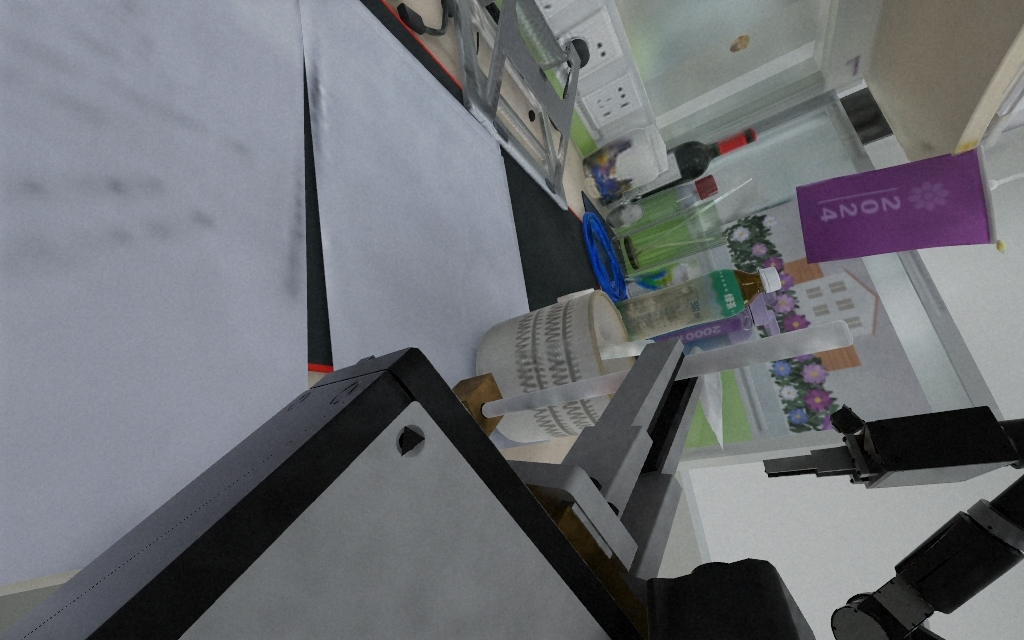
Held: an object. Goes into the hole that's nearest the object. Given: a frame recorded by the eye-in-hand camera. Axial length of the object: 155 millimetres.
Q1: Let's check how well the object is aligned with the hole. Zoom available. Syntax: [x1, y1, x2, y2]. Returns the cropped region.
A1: [430, 370, 530, 470]
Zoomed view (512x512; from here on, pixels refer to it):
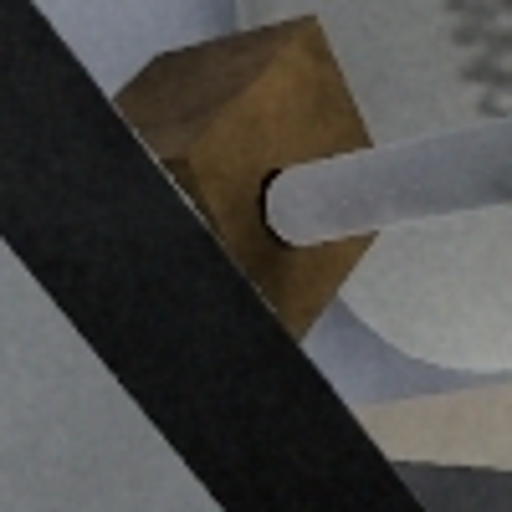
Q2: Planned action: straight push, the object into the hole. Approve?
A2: No. Swing the object's rear end 13° away from the camera, pivoting on its leading end. Move the object 3.5 mm away from the camera. Then push it straight in.
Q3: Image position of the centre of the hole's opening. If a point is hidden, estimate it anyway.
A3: x=281, y=209
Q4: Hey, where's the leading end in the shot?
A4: x=288, y=208
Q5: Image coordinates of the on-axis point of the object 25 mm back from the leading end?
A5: x=467, y=169
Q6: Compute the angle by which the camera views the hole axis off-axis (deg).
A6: 57°
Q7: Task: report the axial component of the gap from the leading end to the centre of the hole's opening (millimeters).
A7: 3.1 mm
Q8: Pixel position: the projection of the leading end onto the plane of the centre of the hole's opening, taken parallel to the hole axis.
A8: x=263, y=213
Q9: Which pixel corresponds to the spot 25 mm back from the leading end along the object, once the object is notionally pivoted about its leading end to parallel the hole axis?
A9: x=499, y=163
